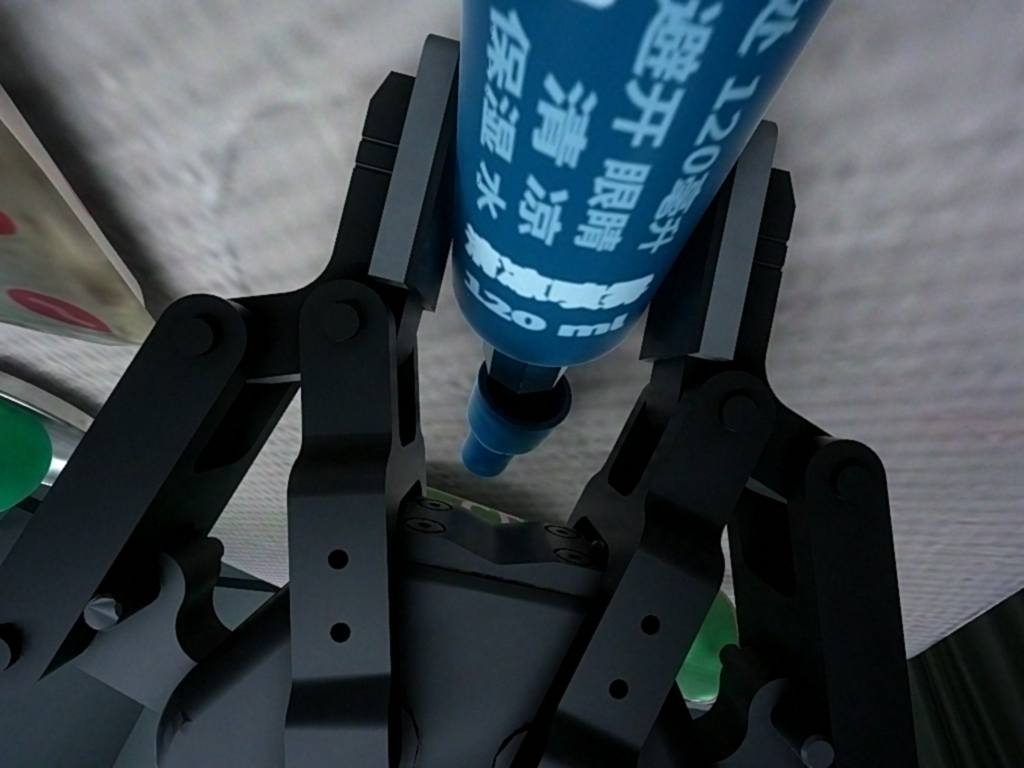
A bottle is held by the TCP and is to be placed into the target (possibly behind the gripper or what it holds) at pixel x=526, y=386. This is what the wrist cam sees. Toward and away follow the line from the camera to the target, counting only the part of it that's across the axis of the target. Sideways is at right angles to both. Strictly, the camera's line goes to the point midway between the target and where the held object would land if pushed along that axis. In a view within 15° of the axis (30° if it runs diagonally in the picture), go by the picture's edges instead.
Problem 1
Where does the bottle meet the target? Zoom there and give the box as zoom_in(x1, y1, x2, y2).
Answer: zoom_in(270, 60, 720, 510)
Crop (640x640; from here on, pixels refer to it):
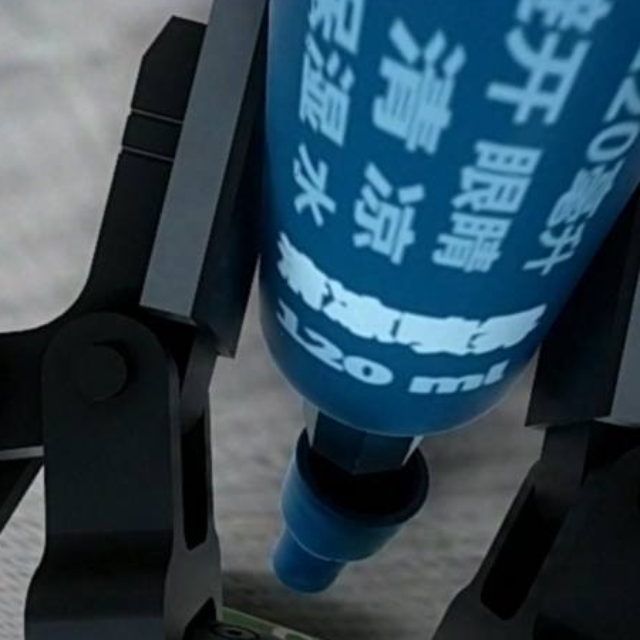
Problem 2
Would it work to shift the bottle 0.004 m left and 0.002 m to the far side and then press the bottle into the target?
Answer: Not yet. That move goes the wrong way. Swing the bottle's rear end 7 degrees right and 9 degrees to the far side, pivoting on its leading end. Shift the bottle 0.004 m right and 0.002 m to the far side. Then push it straight in.
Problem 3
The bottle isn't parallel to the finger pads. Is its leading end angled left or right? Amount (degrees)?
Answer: 0 degrees
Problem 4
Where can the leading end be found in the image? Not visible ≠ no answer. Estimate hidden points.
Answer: (363, 422)
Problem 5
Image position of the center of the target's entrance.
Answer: (365, 463)
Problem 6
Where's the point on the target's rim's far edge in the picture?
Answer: (386, 425)
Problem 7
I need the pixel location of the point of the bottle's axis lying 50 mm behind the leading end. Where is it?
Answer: (436, 179)
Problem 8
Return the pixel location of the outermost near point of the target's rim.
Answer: (341, 506)
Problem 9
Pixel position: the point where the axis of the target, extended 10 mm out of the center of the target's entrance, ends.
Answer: (383, 433)
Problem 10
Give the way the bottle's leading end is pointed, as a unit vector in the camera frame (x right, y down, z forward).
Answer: [-0.14, 0.50, 0.85]
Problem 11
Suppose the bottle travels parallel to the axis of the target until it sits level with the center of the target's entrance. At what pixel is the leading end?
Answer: (341, 461)
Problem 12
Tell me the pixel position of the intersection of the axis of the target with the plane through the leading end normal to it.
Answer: (388, 425)
